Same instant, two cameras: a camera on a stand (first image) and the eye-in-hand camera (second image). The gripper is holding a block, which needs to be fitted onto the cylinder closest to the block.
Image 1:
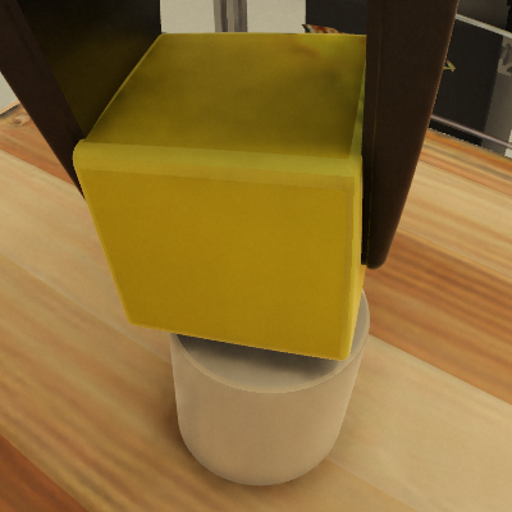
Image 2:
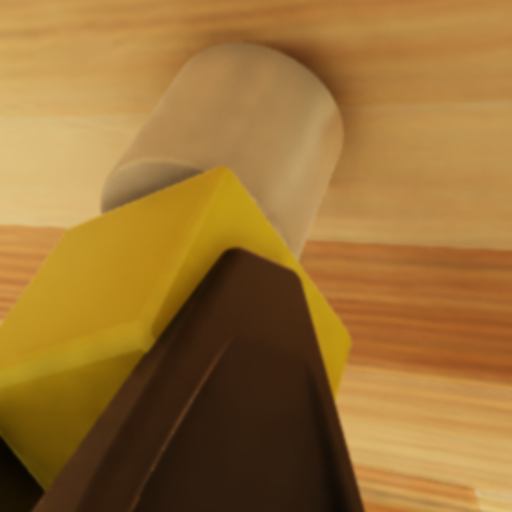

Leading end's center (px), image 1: (261, 264)
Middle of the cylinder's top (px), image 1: (269, 304)
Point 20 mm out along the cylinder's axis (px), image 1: (276, 191)
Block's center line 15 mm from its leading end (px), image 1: (251, 180)
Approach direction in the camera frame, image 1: [0.13, 0.76, 0.63]
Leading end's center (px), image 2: (204, 278)
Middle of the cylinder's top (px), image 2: (189, 241)
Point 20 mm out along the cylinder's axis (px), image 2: (127, 357)
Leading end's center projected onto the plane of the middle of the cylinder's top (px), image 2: (215, 256)
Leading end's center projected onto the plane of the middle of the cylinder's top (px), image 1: (260, 284)

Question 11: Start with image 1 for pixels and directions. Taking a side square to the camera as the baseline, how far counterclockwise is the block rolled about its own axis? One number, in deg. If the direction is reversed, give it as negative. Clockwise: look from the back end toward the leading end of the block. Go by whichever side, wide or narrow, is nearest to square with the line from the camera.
-18

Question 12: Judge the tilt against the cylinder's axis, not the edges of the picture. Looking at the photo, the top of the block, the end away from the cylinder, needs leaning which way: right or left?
right

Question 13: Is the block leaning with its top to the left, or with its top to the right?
Top to the left

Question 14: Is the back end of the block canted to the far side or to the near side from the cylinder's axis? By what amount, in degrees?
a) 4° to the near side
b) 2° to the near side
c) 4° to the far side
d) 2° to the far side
b

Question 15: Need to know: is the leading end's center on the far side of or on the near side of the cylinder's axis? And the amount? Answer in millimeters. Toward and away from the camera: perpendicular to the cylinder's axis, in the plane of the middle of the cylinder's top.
3.7 mm to the far side

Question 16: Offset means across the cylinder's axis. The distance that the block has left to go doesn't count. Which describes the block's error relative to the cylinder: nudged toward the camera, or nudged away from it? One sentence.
It's nudged away from the camera.

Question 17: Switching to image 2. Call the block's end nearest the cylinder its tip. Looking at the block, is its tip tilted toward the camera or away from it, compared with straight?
away

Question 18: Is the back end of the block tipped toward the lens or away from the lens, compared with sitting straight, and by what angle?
Toward the lens, 6°
